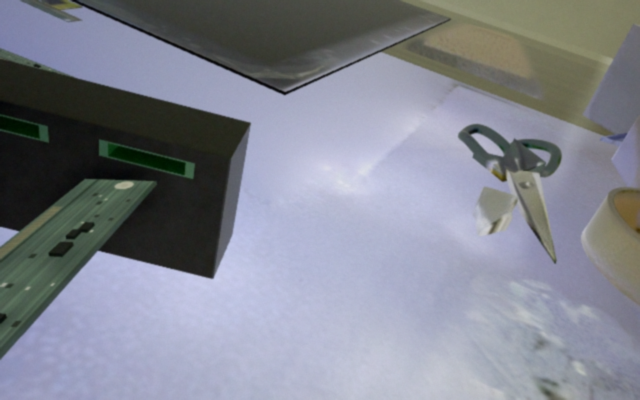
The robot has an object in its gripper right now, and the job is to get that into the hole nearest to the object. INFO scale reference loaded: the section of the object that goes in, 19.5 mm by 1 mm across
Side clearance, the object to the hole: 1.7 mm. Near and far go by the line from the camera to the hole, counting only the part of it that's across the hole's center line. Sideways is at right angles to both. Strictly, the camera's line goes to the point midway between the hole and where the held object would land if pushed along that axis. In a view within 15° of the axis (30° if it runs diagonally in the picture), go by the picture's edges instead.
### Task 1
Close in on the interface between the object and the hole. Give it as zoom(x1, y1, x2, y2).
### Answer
zoom(0, 50, 340, 390)
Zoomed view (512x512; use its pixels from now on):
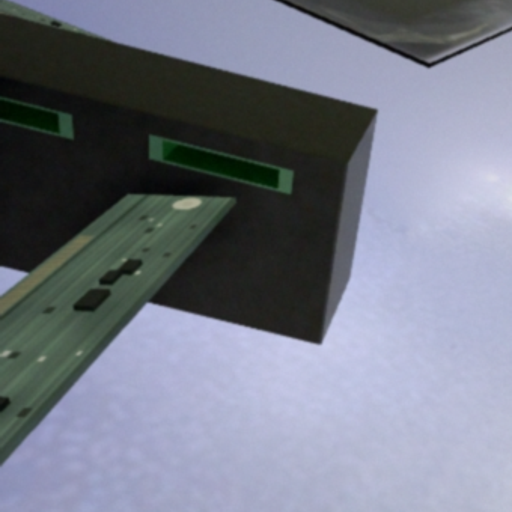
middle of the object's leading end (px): [182, 198]
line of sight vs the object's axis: 33°
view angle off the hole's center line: 37°
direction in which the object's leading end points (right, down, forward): [0.06, -0.42, 0.90]
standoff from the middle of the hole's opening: 13 mm
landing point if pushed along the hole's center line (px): [212, 164]
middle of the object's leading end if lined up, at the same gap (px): [191, 198]
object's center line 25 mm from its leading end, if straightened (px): [109, 280]
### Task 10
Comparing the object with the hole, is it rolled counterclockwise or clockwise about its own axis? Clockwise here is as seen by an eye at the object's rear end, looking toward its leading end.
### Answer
counterclockwise
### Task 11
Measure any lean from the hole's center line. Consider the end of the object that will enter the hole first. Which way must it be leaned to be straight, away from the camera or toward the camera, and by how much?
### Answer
Toward the camera, 7°
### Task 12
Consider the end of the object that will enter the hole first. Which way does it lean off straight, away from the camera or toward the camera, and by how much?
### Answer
Away from the camera, 7°
